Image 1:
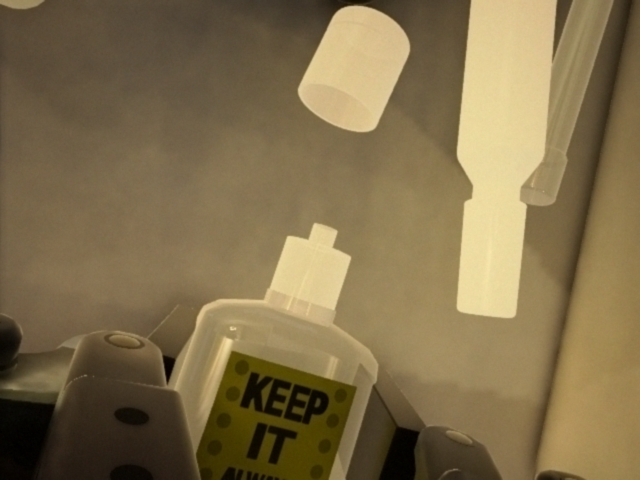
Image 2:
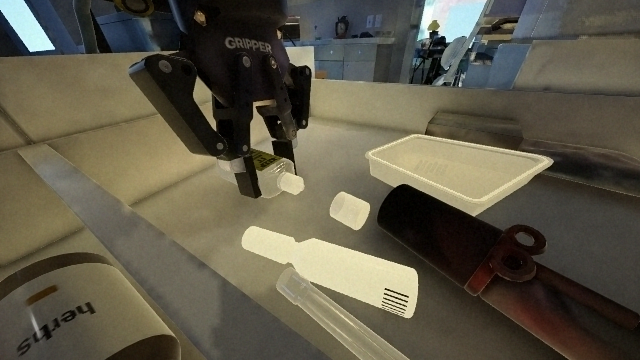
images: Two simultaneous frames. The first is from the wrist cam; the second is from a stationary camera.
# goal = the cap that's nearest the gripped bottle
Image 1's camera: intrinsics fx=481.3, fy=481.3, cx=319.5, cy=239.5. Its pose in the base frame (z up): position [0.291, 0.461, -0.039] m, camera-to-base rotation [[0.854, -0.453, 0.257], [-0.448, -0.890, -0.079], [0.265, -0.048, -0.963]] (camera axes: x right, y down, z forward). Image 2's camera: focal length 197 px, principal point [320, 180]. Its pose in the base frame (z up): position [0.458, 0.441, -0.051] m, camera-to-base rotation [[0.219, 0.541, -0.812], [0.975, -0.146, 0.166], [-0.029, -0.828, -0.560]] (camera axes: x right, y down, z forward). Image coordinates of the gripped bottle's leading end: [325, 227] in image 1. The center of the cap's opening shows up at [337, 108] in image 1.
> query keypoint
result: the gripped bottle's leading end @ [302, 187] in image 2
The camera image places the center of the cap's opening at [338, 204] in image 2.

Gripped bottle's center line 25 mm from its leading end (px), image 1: [292, 328]
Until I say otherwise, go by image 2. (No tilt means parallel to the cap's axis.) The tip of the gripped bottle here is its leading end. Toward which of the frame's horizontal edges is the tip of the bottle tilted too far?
Toward the top edge
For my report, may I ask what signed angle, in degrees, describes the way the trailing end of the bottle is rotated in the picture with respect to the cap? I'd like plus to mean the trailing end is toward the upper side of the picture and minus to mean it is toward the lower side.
-5°
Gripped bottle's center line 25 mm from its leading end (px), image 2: [280, 179]
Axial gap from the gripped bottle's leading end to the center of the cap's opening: 31.2 mm
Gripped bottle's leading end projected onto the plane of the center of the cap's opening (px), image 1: [376, 115]
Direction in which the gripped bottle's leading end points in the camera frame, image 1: [0.31, -0.94, 0.12]
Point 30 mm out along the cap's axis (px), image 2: [310, 190]
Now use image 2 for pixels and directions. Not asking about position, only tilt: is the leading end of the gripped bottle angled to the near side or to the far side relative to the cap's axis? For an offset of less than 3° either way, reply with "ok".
Far side
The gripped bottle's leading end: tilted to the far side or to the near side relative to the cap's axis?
Far side
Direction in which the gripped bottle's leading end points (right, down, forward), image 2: [0.83, 0.28, -0.48]
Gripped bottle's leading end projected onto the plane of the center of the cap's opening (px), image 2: [331, 202]
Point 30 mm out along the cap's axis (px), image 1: [289, 210]
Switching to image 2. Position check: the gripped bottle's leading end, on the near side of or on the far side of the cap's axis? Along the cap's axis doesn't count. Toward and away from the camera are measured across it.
Near side
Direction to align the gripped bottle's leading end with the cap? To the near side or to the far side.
Far side
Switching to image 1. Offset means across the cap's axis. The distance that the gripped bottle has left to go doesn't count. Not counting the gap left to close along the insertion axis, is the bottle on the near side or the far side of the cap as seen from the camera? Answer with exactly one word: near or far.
near
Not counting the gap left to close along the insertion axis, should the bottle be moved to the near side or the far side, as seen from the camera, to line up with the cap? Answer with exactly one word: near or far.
far
